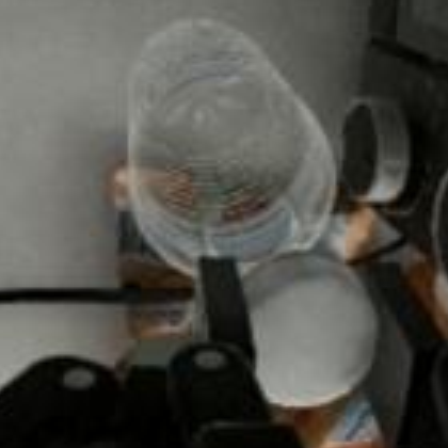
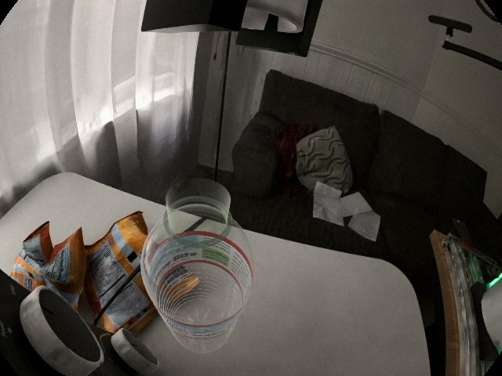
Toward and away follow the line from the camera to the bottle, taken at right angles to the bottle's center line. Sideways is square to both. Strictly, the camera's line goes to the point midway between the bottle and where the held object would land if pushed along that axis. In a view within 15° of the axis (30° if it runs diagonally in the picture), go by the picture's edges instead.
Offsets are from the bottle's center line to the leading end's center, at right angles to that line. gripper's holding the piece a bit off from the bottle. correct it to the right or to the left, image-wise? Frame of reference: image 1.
to the left

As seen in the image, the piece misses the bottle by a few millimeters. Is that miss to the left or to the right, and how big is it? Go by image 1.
To the right, 3 mm

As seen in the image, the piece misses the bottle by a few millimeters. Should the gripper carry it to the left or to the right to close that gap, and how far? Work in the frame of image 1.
To the left, 3 mm

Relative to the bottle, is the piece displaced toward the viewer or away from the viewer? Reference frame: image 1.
Toward the viewer

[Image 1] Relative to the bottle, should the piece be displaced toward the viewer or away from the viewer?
Away from the viewer
